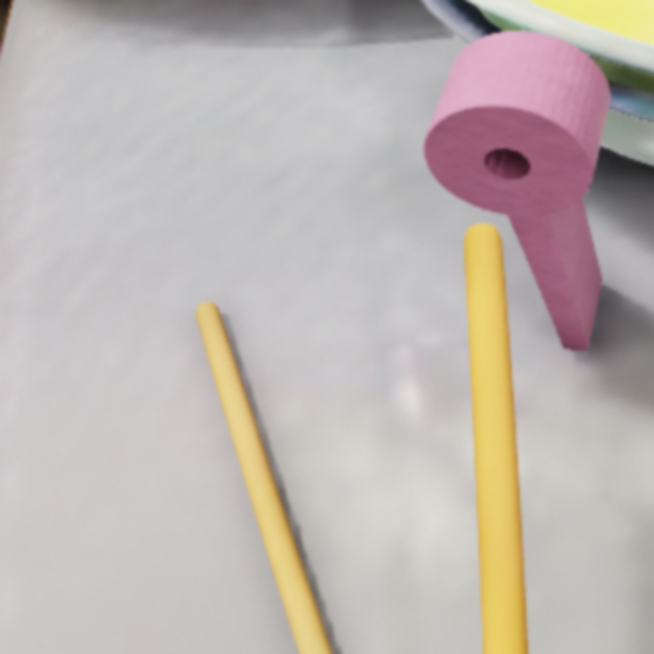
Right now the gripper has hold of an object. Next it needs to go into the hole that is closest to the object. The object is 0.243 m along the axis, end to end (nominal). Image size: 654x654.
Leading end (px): (481, 230)
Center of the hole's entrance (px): (507, 164)
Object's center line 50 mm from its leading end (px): (497, 492)
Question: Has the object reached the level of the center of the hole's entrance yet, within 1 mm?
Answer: No
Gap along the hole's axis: 23.9 mm
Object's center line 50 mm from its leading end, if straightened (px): (416, 471)
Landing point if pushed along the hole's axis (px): (507, 143)
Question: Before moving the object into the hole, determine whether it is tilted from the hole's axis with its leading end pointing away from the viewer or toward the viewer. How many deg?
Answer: Toward, 6.1 deg
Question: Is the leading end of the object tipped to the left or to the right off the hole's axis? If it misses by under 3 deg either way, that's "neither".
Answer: Left
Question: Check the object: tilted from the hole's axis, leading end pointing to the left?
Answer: Yes
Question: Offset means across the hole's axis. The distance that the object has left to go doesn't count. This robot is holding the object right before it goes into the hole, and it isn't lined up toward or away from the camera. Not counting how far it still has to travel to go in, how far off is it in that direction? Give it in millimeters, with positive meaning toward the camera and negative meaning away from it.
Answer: +5.8 mm
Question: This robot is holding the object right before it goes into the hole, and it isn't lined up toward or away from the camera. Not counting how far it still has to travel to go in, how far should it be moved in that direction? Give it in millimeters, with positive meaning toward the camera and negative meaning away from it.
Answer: -5.8 mm
